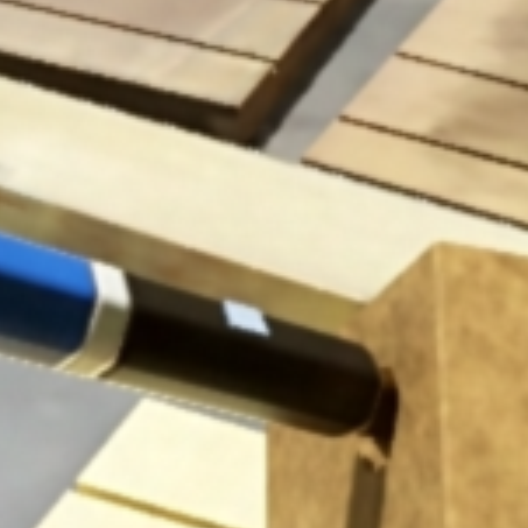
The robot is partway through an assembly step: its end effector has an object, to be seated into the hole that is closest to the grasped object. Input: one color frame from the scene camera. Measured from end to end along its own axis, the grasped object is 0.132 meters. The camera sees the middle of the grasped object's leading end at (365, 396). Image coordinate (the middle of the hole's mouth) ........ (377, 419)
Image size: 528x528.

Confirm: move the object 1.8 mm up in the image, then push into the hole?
No. That move goes the wrong way. Tilt the object's back end 7° down in the image and 11° farther from the camera, pivoting on its leading end. Shift the object 1.8 mm down in the image. Then guide it straight in.
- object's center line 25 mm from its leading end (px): (79, 317)
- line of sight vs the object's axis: 57°
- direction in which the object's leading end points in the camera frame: [0.78, 0.21, 0.59]
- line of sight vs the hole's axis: 67°
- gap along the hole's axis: 1.0 mm
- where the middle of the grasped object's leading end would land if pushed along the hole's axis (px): (377, 397)
